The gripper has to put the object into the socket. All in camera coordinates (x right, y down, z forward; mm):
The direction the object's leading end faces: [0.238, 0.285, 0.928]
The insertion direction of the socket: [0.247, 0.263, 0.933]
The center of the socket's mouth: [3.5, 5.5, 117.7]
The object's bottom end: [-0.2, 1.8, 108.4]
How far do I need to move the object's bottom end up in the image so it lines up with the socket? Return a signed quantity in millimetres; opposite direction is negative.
-1
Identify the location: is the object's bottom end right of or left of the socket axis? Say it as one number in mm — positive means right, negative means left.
-1
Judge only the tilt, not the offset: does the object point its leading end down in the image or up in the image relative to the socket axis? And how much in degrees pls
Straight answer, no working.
down, 1°
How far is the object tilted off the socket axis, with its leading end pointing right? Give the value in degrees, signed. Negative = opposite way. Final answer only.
-1
